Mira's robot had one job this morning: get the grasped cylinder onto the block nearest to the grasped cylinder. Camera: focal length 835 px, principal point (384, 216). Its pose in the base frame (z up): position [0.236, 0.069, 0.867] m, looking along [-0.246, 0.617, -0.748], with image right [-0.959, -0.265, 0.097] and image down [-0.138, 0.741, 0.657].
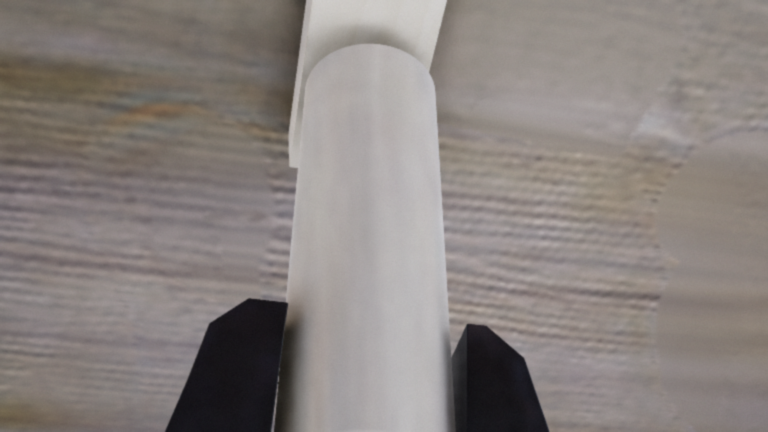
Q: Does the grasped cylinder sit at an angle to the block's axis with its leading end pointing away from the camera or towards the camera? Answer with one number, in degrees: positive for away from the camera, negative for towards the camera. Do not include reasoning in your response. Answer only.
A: -8

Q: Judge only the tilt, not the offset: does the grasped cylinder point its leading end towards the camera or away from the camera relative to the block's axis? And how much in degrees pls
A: towards, 8°

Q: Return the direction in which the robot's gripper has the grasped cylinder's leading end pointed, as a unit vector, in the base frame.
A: [-0.06, -0.17, -0.98]

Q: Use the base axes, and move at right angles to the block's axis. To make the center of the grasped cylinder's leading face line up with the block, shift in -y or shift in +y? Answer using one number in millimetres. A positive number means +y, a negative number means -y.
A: -2.4

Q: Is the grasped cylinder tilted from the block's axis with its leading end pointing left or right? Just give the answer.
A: right

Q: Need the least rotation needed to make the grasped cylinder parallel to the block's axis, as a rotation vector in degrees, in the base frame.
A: [10, -3, 0]

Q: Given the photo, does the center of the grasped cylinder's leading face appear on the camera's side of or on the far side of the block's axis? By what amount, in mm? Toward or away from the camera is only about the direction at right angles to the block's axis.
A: far side, 2.6 mm

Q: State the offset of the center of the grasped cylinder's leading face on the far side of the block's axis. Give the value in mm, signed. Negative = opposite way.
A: 2.6

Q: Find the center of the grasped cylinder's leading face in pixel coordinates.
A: (370, 95)

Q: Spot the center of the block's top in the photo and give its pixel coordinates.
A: (366, 71)

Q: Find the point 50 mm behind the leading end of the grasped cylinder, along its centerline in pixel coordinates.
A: (366, 271)

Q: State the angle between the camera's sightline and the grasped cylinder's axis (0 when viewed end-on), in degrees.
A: 41°

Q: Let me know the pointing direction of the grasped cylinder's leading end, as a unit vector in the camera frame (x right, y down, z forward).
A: [0.00, -0.76, 0.65]

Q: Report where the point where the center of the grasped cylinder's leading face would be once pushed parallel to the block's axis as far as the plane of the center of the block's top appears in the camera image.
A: (367, 80)
